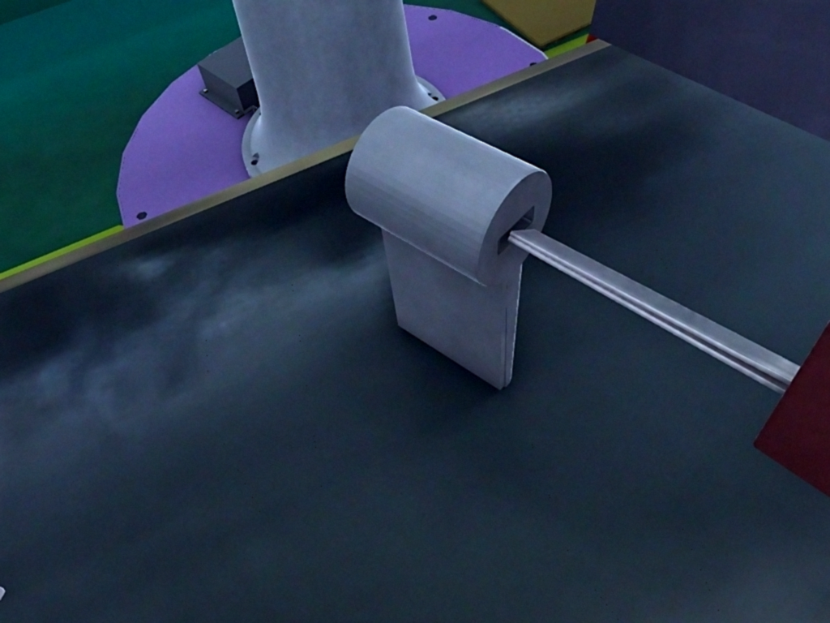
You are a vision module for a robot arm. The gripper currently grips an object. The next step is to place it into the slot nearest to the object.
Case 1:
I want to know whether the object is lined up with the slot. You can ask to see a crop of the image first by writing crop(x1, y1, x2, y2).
crop(430, 120, 690, 380)
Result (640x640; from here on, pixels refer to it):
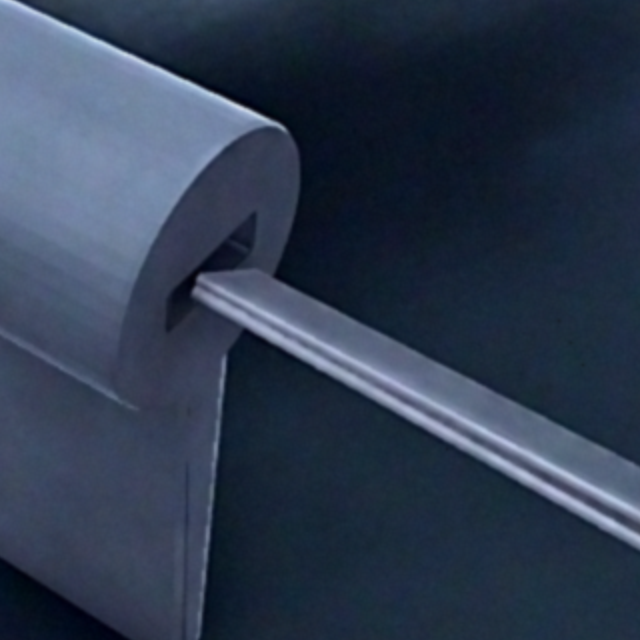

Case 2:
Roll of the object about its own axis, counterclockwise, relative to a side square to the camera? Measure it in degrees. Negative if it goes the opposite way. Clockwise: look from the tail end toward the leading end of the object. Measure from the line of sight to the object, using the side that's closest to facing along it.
17

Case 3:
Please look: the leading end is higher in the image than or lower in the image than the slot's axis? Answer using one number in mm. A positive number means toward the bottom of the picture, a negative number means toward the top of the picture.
0

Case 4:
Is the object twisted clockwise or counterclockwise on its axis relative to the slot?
clockwise

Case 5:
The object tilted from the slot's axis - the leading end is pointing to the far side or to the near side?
far side

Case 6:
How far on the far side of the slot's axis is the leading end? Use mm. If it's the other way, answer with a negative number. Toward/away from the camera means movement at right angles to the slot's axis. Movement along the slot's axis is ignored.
0

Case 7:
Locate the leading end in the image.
(224, 282)

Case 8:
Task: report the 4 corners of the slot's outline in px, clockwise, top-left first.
(171, 292), (252, 215), (249, 251), (170, 329)

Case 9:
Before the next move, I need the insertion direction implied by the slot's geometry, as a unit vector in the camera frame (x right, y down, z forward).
[-0.76, -0.47, 0.45]

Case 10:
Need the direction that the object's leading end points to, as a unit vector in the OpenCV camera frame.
[-0.71, -0.48, 0.52]

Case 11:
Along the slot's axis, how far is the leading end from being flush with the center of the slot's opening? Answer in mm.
2 mm

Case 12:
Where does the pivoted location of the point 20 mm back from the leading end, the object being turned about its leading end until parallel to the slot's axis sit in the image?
(457, 403)

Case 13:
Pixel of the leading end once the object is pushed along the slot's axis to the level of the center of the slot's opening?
(207, 274)
